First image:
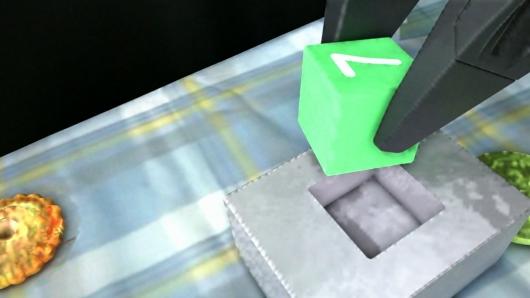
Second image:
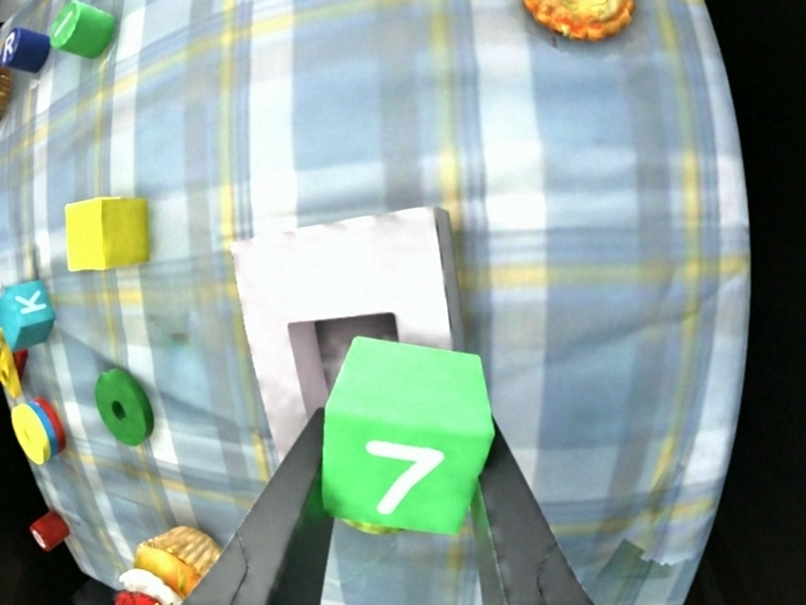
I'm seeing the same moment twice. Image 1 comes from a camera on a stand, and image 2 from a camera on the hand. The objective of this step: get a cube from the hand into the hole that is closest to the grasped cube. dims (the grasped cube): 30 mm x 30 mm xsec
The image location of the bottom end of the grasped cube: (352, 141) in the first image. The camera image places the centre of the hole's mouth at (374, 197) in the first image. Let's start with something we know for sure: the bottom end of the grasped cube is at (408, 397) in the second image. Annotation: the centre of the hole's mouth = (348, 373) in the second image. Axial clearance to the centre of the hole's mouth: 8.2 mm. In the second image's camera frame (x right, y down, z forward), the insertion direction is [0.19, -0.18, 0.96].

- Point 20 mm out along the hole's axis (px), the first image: (381, 159)
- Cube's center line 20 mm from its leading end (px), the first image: (361, 91)
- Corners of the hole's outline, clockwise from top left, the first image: (306, 188), (378, 146), (447, 207), (369, 260)
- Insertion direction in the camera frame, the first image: [0.08, 0.64, 0.76]
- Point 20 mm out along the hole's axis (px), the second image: (321, 401)
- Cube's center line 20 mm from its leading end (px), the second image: (402, 449)
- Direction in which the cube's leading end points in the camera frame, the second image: [0.07, -0.34, 0.94]
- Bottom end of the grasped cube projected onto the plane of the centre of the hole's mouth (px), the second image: (414, 385)
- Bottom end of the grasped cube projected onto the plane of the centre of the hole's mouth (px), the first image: (350, 156)
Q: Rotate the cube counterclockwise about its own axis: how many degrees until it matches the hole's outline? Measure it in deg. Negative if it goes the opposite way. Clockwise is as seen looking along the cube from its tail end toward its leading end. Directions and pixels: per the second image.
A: 17.8
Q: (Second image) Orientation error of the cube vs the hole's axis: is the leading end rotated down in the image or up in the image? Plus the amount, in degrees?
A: Up, 9.5 degrees
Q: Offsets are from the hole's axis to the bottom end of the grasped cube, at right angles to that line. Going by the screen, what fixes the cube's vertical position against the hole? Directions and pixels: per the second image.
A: Bring it higher
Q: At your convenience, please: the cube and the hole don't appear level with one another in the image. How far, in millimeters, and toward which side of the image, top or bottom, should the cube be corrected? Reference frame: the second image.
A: Toward the top, 2.2 mm
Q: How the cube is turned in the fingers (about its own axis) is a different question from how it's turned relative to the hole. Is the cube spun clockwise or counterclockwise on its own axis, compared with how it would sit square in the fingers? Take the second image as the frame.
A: Clockwise
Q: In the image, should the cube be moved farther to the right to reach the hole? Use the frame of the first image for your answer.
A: Yes
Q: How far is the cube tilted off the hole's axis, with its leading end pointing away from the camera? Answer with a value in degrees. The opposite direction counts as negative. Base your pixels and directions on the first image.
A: -11.3
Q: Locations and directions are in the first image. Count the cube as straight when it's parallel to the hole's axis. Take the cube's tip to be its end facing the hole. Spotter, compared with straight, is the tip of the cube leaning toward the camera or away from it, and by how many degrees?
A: Toward the camera, 11.3°
